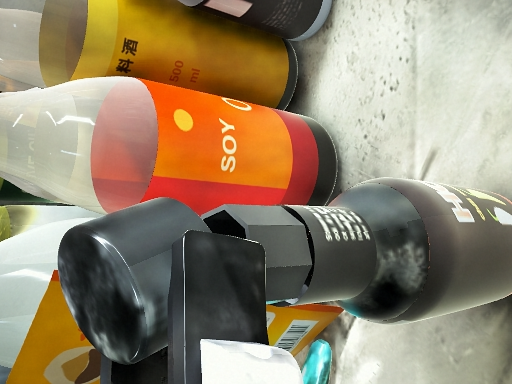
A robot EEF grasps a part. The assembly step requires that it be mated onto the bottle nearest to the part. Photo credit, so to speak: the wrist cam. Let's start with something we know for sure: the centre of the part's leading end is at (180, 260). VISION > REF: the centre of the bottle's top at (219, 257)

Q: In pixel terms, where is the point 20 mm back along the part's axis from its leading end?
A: (113, 291)

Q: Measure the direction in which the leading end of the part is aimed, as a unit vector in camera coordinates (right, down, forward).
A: [0.66, -0.26, 0.71]

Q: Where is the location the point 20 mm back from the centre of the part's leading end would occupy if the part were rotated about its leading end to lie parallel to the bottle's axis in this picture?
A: (106, 263)

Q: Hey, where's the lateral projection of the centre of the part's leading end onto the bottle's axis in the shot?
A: (181, 259)

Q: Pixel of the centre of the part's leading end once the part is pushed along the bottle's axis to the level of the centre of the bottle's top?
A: (219, 258)

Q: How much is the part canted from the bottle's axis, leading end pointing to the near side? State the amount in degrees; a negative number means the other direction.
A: -4

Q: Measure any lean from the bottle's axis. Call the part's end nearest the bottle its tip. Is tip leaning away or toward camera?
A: away
